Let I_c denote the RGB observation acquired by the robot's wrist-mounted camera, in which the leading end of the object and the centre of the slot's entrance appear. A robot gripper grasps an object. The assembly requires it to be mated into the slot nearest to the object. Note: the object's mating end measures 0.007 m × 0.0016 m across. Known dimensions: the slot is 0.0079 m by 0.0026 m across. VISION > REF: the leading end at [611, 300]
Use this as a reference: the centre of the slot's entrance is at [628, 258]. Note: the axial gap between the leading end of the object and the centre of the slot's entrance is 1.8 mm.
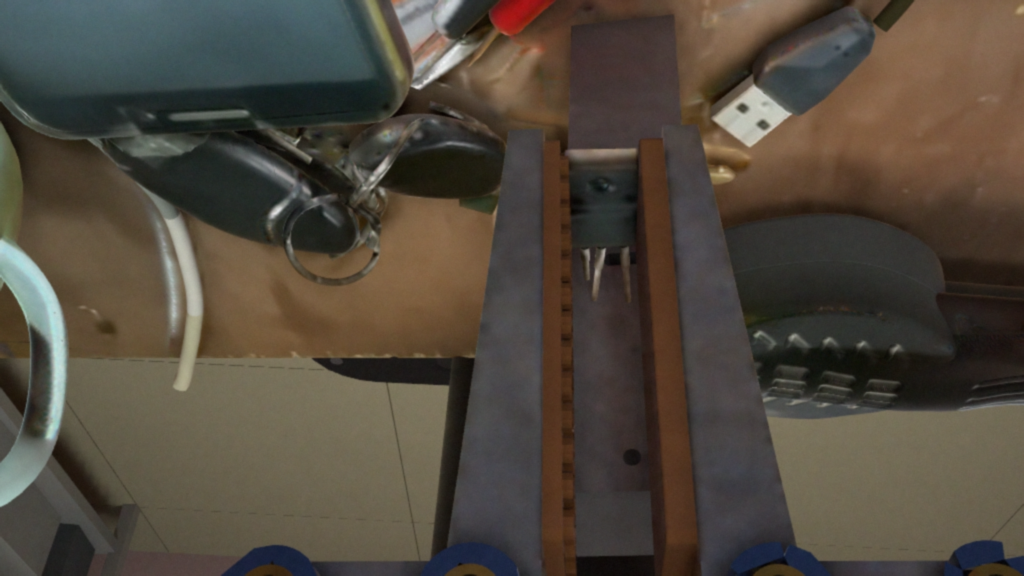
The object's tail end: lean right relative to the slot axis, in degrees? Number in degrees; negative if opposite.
+1

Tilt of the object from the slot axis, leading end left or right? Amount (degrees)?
left, 1°

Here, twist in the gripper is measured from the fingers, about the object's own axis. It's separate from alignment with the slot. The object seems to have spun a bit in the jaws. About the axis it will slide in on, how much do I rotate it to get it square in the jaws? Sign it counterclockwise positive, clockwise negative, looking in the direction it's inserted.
3°

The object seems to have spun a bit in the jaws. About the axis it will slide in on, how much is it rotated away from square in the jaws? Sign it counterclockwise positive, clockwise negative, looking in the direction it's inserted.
-3°

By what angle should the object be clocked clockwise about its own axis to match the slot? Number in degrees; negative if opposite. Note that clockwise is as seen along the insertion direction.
-1

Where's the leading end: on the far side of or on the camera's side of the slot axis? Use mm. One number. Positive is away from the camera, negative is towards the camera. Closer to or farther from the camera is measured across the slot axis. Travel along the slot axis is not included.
-9.2

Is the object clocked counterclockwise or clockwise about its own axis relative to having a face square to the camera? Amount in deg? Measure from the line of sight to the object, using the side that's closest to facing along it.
clockwise, 6°

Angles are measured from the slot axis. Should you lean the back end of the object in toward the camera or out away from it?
away

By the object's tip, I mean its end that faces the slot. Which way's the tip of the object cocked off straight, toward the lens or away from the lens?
Away

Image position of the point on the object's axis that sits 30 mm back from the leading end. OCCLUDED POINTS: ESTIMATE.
[594, 168]

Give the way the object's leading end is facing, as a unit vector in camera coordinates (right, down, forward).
[0.15, 0.58, 0.80]

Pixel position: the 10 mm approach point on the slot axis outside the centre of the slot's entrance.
[622, 217]

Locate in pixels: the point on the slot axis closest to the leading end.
[627, 251]

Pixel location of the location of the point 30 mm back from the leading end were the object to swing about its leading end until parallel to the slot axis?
[588, 163]

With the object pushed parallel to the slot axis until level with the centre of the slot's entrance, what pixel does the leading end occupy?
[612, 307]
